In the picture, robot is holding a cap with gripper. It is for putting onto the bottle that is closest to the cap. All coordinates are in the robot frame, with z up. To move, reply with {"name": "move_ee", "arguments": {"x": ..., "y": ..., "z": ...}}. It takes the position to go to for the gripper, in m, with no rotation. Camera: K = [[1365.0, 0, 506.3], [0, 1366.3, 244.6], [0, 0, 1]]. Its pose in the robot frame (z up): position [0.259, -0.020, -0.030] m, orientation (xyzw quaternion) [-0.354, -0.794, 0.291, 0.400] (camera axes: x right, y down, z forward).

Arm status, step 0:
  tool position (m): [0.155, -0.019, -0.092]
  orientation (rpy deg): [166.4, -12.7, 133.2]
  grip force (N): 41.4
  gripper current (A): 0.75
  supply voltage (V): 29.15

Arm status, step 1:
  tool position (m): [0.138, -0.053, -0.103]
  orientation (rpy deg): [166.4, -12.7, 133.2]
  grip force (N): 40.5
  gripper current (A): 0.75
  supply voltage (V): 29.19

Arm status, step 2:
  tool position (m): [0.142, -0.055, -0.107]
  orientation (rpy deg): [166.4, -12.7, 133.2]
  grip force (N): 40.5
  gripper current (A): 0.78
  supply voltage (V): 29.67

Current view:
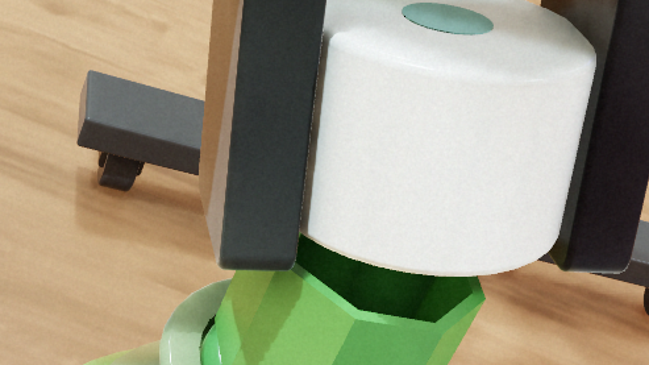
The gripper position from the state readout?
[0.142, -0.055, -0.107]

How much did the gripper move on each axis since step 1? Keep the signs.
[0.004, -0.002, -0.004]

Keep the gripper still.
{"name": "move_ee", "arguments": {"x": 0.142, "y": -0.055, "z": -0.107}}
